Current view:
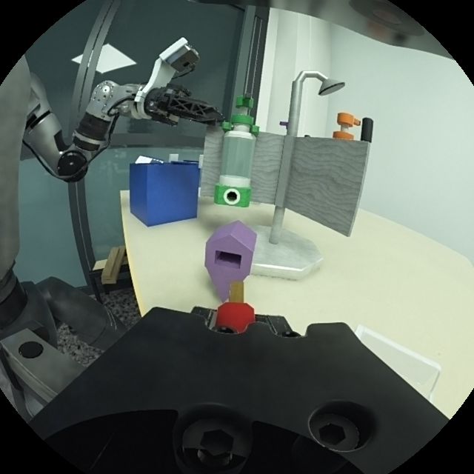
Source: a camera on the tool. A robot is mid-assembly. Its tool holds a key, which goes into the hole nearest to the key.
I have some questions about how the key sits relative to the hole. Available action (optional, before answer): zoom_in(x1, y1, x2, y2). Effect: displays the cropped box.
zoom_in(190, 220, 320, 350)
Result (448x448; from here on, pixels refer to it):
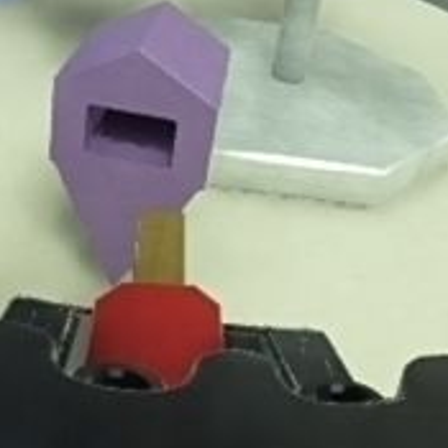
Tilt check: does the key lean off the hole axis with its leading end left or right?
Left
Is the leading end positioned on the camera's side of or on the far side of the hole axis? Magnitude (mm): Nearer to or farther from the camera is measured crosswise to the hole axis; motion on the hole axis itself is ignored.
5 mm to the camera's side
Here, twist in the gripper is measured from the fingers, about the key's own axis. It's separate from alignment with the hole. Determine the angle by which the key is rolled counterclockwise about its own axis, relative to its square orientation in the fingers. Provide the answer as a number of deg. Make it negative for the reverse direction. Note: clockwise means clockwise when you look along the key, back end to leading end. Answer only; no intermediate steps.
5.8
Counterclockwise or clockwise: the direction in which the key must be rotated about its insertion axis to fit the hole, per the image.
clockwise
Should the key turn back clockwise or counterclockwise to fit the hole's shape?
clockwise
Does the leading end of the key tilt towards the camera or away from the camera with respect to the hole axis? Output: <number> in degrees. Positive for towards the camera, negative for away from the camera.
-4.8
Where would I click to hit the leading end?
x=163, y=213
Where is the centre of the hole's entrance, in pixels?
x=129, y=136
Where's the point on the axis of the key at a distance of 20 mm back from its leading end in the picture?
x=159, y=271
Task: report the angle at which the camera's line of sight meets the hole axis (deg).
30.6
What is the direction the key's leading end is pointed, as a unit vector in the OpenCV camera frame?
[0.03, -0.32, 0.95]
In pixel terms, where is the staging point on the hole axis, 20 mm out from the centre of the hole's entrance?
x=110, y=177
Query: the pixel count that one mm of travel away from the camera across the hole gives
3.4
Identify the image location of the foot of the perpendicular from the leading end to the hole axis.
x=95, y=210
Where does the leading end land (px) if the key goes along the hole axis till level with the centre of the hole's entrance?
x=185, y=137
